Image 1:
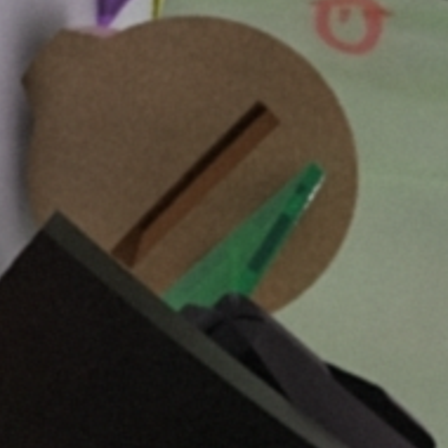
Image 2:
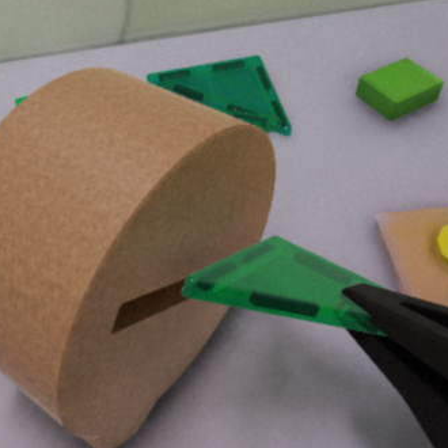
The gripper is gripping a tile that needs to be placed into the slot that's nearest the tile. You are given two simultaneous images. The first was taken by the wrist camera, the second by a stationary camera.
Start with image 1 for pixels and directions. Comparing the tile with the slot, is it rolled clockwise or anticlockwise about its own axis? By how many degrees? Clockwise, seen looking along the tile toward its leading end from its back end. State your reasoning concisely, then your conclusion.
Across its leading end, its midline runs from (167, 299) to (317, 167)
Matched to the slot, that would run from (168, 300) to (316, 166)
So it's rolled about 1° clockwise
Answer: Clockwise, 1°
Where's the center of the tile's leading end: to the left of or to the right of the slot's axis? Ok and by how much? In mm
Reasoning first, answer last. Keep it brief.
Leading end at (237, 237), slot at (190, 189)
Gap along the axis ≈ 13.1 mm
Pushed straight in, it lands at (236, 222)
Its miss has a component of 47.1 px to the right
Scale that way ≈ 2.87 px/mm
Offset = 47.1 / 2.87 = 16.4 mm
Answer: Right, 16.4 mm
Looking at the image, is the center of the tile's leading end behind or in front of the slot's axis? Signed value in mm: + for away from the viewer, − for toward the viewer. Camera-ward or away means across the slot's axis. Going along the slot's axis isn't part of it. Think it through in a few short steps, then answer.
Image 1: leading end at (237, 237), slot at (190, 189)
Image 2: leading end at (233, 259), slot at (182, 291)
Let g be the gap along the axis, d the offset away from image 1's camera, and s the offset to the right in image 1
s ≈ 16.4 mm
In image 1 it looks 13.0 mm out along the axis: 0.32 g + 0.94 d - 0.13 s = 13.0
In image 2 it looks 8.4 mm out along the axis: 0.94 g + 0.13 d - 0.33 s = 8.4
Solving: g = 13.1 mm, d = 11.6 mm
Answer: 11.6
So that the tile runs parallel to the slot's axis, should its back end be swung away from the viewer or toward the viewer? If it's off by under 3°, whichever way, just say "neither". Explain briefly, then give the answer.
If it were straight, the tile would be seen about 24° from end-on
It's seen about 26° from end-on
Its back end leans 26 - 24 = 2° away from the viewer, so its leading end points toward the viewer
Answer: neither
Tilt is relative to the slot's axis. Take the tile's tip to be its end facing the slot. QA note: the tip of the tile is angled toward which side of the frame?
Right
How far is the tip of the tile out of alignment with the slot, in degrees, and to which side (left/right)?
2 degrees, right
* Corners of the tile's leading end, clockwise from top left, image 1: (161, 294), (311, 161), (323, 173), (173, 304)
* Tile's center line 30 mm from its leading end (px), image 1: (237, 284)
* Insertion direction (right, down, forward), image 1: [-0.03, -0.40, 0.92]
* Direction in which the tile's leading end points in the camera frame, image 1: [0.01, -0.43, 0.90]
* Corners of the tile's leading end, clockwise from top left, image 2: (186, 275), (273, 234), (267, 247), (179, 293)
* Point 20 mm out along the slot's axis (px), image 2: (232, 322)
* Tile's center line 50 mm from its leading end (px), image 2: (394, 343)
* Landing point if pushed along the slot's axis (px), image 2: (198, 240)
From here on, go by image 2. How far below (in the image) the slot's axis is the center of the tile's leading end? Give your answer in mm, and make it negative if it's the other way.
-17.3
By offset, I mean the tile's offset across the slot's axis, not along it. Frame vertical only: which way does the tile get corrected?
Toward the bottom
